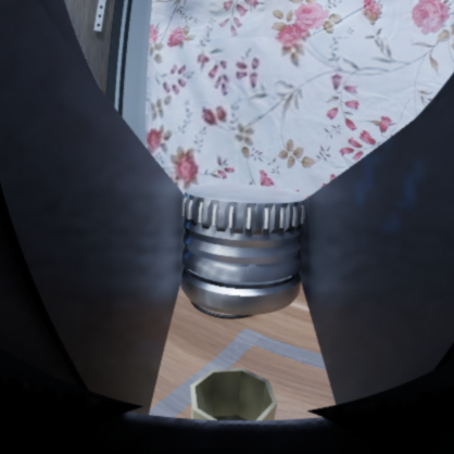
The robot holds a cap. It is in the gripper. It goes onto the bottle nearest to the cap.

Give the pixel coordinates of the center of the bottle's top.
(233, 395)

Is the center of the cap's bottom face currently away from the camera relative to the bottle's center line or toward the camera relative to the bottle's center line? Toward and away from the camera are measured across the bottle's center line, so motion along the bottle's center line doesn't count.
away

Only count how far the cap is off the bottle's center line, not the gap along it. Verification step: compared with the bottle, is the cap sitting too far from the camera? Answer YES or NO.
YES

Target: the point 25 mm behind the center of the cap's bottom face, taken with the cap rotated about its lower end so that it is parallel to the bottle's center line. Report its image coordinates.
(246, 206)

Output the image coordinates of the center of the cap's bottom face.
(240, 290)

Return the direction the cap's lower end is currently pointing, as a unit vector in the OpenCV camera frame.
[-0.06, 1.00, 0.05]

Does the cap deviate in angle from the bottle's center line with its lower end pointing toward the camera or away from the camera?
toward

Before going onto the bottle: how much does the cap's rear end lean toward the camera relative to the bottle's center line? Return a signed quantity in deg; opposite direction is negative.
-7.1

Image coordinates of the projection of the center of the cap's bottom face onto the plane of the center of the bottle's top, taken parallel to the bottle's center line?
(233, 380)

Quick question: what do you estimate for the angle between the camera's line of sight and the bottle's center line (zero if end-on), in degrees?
42.7 deg

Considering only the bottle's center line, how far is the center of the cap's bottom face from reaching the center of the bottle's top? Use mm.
36.1 mm
